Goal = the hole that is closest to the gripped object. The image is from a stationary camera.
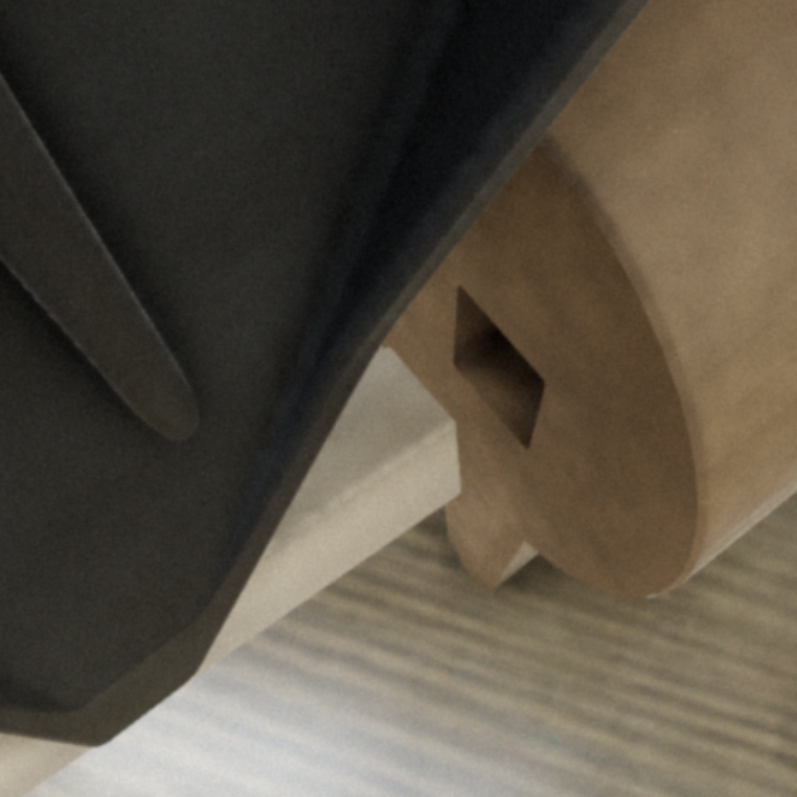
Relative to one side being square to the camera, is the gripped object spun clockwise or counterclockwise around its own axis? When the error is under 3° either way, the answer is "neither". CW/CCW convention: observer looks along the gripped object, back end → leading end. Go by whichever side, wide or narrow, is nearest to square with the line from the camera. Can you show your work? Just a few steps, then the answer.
Across its leading end, its midline runs from (395, 385) to (460, 460)
Square to the camera, that would run from (397, 369) to (456, 473)
So it's rolled about 34° counterclockwise
Answer: Counterclockwise

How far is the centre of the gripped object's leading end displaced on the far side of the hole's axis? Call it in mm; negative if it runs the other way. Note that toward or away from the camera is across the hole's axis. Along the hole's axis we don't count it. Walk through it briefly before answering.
Leading end at (427, 422), hole at (495, 372)
Gap along the axis ≈ 7.6 mm
Pushed straight in, it lands at (491, 370)
Its miss has a component of 2.4 px away from the camera
Scale that way ≈ 4.49 px/mm
Offset = 2.4 / 4.49 = 0.5 mm
Answer: 0.5

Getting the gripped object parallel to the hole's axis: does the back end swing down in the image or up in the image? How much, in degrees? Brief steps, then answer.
Leading end at (427, 422)
10 mm back along its center line: (337, 483)
If it were straight, that would be at (342, 490)
The difference has a component of 8.0 px up in the image
At about 11.59 px/mm, that's 8.0 / 11.59 = 0.7 mm
Its back end leans asin(0.7 / 10) = 4° that way, so its leading end points down in the image
Answer: Down, 4°

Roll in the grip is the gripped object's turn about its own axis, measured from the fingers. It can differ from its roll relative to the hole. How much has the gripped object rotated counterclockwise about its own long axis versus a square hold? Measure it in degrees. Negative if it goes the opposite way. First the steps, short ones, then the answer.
Across its leading end, its midline runs from (395, 385) to (460, 460)
Square in the fingers, that would run from (395, 384) to (460, 461)
So it's rolled about 2° counterclockwise
Answer: 2

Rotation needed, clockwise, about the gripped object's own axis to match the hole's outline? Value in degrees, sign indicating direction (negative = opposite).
11

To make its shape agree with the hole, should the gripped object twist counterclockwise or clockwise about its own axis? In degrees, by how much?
Clockwise, 11°

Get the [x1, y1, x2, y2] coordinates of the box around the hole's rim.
[453, 282, 545, 451]

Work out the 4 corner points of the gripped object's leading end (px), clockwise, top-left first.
(388, 342), (456, 421), (462, 494), (402, 423)

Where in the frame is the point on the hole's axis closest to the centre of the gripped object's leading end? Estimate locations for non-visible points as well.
(431, 424)
